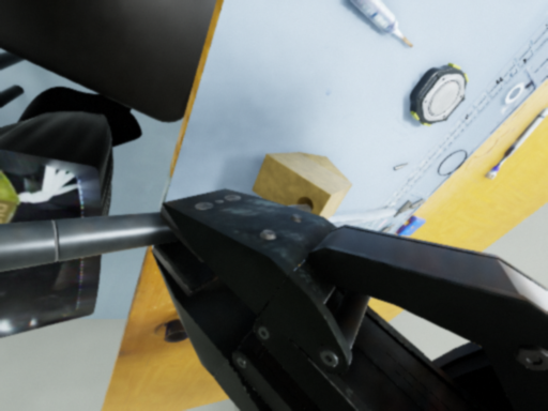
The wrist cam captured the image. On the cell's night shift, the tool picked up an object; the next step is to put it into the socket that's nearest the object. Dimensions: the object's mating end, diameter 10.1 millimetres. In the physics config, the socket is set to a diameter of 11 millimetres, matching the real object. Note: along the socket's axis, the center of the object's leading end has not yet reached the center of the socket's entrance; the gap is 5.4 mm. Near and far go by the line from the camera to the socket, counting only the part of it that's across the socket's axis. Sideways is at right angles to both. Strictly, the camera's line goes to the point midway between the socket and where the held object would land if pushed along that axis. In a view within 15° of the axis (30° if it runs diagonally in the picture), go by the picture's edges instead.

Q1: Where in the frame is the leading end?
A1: (307, 209)

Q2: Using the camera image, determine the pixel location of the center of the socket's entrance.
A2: (304, 205)

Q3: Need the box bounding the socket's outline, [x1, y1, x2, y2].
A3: [296, 196, 313, 214]

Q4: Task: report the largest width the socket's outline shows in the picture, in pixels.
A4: 18

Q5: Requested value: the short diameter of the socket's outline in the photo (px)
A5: 16

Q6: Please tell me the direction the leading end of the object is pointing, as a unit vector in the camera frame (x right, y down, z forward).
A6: [0.68, -0.06, 0.74]

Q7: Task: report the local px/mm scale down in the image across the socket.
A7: 1.7

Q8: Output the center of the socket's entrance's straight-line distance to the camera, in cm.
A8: 14.2 cm

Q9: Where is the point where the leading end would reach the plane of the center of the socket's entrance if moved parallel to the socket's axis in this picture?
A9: (310, 207)

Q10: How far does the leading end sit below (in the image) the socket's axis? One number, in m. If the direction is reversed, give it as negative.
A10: 0.0029

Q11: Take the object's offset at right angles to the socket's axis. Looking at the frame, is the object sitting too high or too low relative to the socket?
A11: Too low

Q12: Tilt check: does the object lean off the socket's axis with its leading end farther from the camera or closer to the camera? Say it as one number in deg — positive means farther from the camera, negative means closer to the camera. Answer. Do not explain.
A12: -5

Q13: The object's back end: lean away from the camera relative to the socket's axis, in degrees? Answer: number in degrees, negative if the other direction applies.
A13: 5

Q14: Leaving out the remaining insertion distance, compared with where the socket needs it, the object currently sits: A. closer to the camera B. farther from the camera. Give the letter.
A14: A

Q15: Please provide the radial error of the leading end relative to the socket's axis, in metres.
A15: 0.0041
